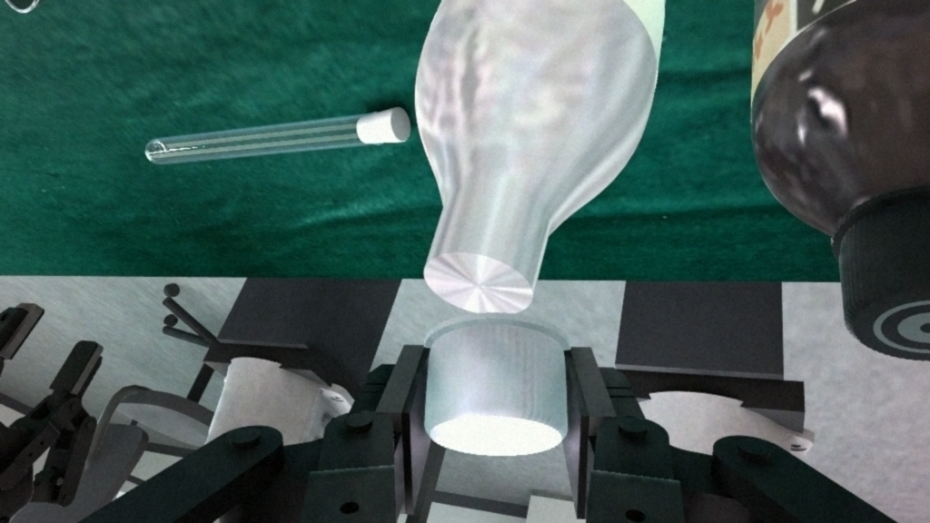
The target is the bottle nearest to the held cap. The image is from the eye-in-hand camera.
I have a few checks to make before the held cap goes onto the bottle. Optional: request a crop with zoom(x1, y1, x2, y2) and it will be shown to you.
zoom(400, 200, 700, 500)
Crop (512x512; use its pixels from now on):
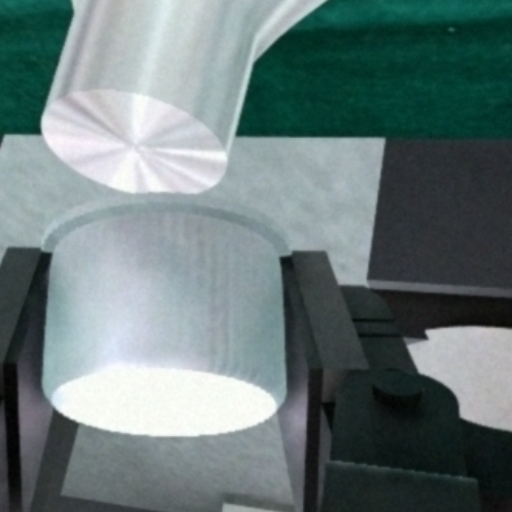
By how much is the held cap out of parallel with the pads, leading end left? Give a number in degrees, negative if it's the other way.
0
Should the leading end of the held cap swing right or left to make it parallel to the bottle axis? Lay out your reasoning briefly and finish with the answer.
Leading end at (165, 248)
20 mm back along its center line: (163, 390)
If it were straight, that would be at (132, 384)
The difference has a component of 31.2 px right
At about 7.71 px/mm, that's 31.2 / 7.71 = 4.0 mm
Its back end leans asin(4.0 / 20) = 12° that way, so its leading end points left
Final answer: right
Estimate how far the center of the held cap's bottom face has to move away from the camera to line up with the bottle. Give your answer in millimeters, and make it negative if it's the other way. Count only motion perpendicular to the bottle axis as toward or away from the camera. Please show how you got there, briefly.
Leading end at (165, 248), bottle at (132, 147)
Gap along the axis ≈ 8.4 mm
Pushed straight on, it lands at (178, 197)
Its miss has a component of 35.9 px away from the camera
Scale that way ≈ 3.44 px/mm
Offset = 35.9 / 3.44 = 10.4 mm
Final answer: -10.4
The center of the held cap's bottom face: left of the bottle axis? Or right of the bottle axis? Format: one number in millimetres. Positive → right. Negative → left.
7.9
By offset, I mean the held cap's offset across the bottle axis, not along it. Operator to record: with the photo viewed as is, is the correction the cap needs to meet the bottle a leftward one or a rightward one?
Leftward
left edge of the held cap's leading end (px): (42, 239)
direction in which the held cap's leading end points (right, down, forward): [0.04, -0.85, 0.53]
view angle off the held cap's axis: 66°
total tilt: 12°
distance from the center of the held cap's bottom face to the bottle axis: 13.1 mm
